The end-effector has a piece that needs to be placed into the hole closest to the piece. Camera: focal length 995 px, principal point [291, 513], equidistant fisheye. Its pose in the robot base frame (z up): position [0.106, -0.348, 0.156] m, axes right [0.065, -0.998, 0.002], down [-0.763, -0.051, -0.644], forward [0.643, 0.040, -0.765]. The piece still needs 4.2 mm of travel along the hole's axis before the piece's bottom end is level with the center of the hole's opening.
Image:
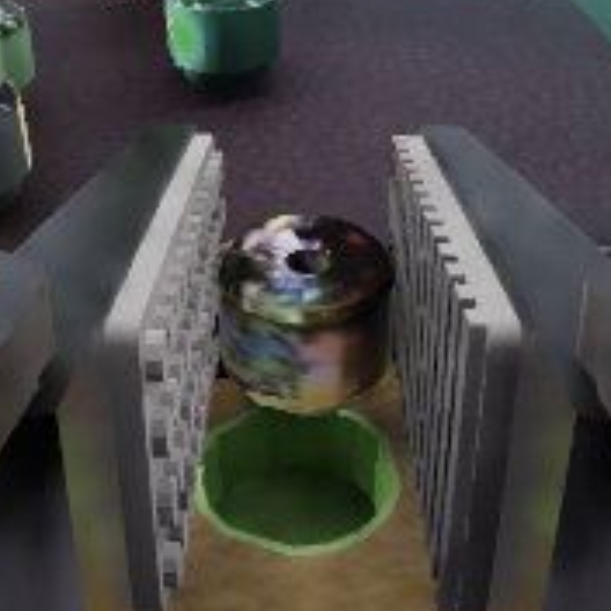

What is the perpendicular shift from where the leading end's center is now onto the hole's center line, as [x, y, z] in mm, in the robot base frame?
[-10.6, 0.4, 0.0]

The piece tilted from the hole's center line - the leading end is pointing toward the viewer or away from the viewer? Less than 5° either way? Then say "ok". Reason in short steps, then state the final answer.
If it were straight, the piece would be seen about 48° from end-on
It's seen about 47° from end-on
Its top leans 48 - 47 = 1° toward the viewer, so its leading end points away from the viewer
Answer: ok

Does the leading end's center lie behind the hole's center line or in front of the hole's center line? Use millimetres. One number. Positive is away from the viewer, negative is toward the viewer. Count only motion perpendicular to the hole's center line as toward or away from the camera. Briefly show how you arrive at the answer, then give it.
Leading end at [305, 378], hole at [296, 471]
Gap along the axis ≈ 4.2 mm
Pushed straight in, it lands at [305, 405]
Its miss has a component of 66.5 px away from the viewer
Scale that way ≈ 6.31 px/mm
Offset = 66.5 / 6.31 = 10.5 mm
Answer: 10.5

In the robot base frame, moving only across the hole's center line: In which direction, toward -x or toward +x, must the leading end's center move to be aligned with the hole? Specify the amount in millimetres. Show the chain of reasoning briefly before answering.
Move to the right ≈ -0.9 mm, along [0.05, -1.00, 0.00]
Move away from the viewer ≈ -10.5 mm, along [1.00, 0.05, 0.00]
x: -0.9 × 0.05 + -10.5 × 1.0 = -10.5 mm
Answer: 10.5 mm -x

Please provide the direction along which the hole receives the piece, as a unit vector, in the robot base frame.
[0.00, 0.00, -1.00]

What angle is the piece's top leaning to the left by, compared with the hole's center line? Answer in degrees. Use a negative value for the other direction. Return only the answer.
0

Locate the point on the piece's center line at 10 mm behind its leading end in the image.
[306, 310]

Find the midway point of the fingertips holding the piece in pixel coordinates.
[307, 235]

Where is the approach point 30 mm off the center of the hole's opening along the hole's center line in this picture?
[298, 243]

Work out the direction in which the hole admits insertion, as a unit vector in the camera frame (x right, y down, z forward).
[0.00, 0.64, 0.77]
